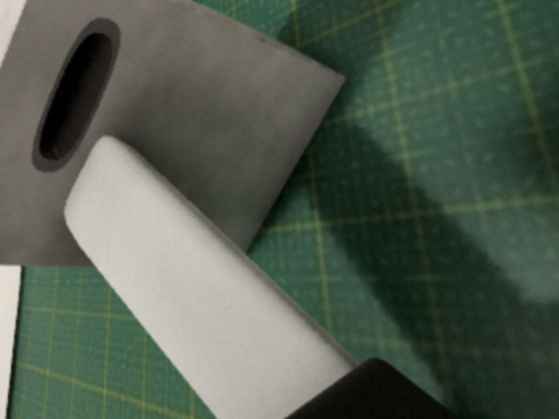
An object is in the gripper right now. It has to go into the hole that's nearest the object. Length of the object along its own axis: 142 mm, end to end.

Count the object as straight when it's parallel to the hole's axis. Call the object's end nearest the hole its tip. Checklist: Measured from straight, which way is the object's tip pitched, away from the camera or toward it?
The tip is pitched 19° toward the camera.

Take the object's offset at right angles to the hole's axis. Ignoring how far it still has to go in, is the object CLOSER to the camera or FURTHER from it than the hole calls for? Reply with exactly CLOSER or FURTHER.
FURTHER

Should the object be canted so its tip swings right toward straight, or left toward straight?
Right
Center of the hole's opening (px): (75, 99)
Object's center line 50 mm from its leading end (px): (273, 382)

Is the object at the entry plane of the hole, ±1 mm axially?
Yes
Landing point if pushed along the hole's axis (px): (80, 170)
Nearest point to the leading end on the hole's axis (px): (76, 100)
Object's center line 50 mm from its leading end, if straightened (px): (203, 406)
